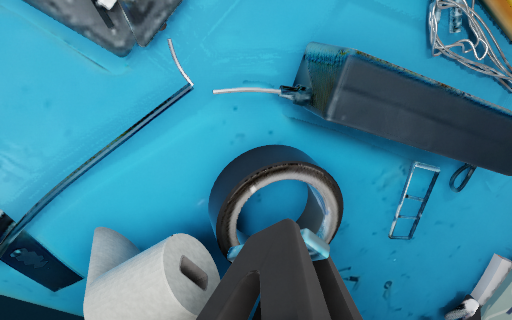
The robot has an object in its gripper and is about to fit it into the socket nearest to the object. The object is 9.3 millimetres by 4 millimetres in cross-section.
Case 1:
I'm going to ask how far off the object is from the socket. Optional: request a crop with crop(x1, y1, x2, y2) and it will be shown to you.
crop(160, 120, 360, 320)
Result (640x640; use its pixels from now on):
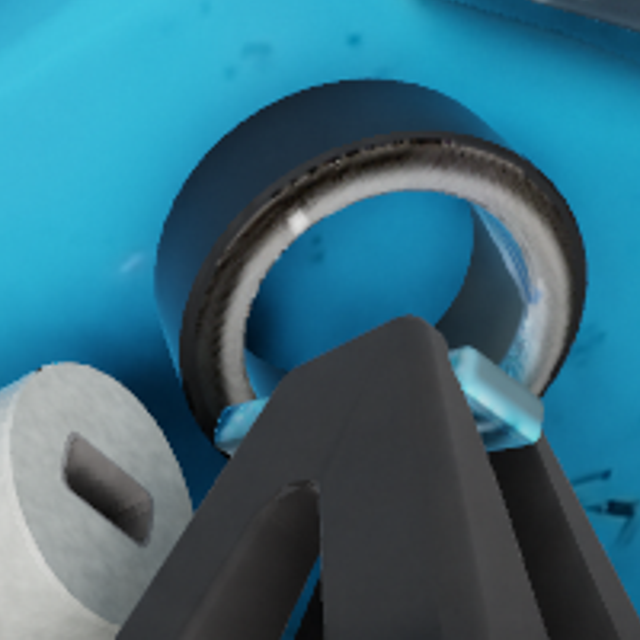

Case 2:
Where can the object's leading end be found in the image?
[252, 449]

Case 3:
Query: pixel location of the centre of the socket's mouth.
[108, 489]

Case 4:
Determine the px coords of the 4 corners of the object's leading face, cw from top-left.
[220, 403], [295, 453], [283, 494], [206, 445]

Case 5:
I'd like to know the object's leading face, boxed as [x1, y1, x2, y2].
[206, 403, 295, 494]

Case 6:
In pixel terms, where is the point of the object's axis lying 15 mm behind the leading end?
[371, 424]

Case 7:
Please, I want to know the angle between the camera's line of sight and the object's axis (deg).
40°

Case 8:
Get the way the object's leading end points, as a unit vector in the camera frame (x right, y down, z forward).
[-0.66, 0.30, 0.68]

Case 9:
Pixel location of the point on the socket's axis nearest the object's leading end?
[241, 422]

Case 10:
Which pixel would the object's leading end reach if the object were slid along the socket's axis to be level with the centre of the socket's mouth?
[118, 516]

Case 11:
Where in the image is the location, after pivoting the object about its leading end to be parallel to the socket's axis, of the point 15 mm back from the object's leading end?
[394, 379]

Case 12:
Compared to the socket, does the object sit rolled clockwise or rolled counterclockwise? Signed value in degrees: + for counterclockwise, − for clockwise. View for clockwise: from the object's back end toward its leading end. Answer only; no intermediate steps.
+3

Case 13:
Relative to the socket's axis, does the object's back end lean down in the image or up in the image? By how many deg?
Down, 9°

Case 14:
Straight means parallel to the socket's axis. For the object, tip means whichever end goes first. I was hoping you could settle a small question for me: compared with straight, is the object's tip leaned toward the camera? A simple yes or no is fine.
No

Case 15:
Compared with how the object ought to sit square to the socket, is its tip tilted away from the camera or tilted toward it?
Away from the camera
